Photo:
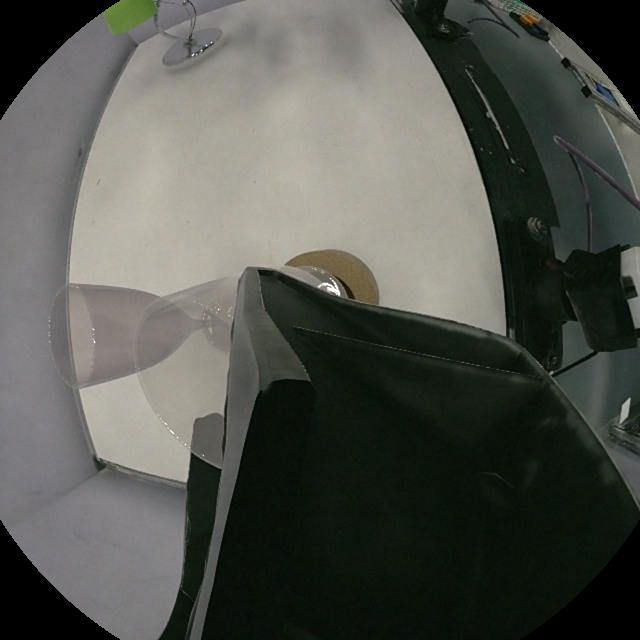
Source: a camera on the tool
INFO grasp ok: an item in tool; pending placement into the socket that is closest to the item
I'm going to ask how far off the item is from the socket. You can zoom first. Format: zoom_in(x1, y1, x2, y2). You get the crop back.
zoom_in(150, 200, 400, 450)
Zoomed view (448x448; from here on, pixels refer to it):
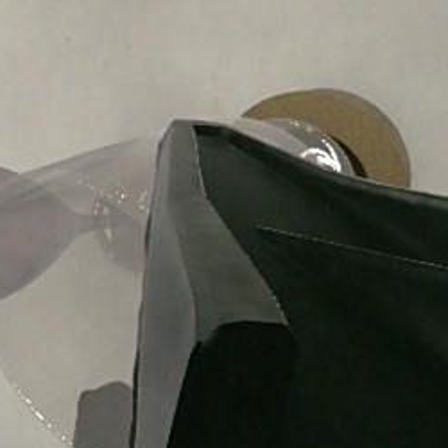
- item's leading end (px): [285, 190]
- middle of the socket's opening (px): [304, 194]
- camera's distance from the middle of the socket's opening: 20.1 cm
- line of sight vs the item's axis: 24°
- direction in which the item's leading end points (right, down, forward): [0.27, -0.30, 0.91]
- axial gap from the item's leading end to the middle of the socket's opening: 23.8 mm
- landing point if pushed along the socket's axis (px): [301, 177]
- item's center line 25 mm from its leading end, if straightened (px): [263, 209]
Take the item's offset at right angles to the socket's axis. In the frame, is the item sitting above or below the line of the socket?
Above
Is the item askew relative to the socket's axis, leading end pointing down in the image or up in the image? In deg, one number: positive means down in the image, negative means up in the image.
-1
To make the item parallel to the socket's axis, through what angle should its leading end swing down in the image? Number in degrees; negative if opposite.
+1
